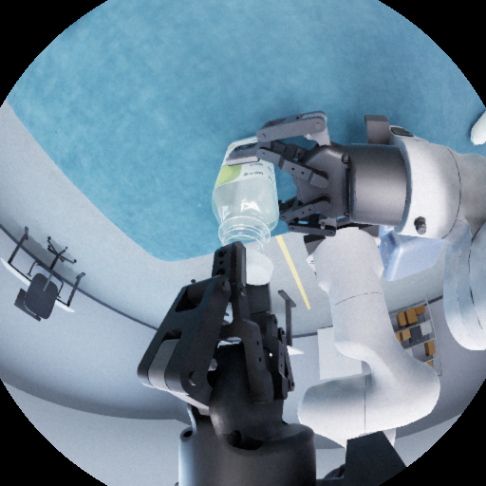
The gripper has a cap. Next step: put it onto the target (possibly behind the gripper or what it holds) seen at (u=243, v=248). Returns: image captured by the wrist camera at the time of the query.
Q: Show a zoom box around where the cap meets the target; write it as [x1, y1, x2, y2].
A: [190, 190, 290, 290]
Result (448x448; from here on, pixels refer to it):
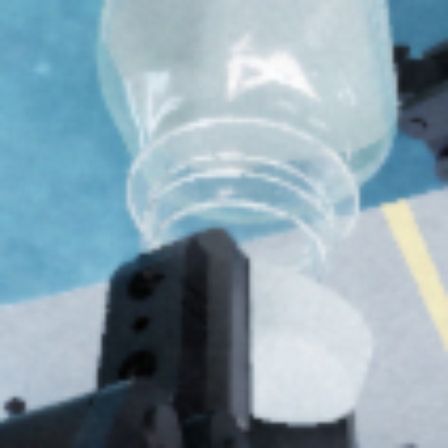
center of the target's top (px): (237, 262)
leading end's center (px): (270, 321)
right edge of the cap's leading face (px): (372, 351)
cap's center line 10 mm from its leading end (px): (253, 367)
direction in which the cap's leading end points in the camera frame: [0.32, -0.78, 0.54]
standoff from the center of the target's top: 5.7 mm
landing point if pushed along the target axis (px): (271, 296)

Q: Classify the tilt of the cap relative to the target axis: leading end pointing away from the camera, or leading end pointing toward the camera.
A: toward

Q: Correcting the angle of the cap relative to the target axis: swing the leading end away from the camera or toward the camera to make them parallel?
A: away

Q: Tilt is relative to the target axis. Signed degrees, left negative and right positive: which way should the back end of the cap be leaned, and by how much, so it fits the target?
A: +15°

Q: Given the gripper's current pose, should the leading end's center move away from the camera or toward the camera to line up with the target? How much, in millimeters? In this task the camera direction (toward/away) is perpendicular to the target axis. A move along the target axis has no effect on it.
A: toward, 9.8 mm

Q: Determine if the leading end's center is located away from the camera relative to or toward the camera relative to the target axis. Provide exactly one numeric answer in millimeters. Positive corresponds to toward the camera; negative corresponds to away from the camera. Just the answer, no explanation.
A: -9.8
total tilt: 15°
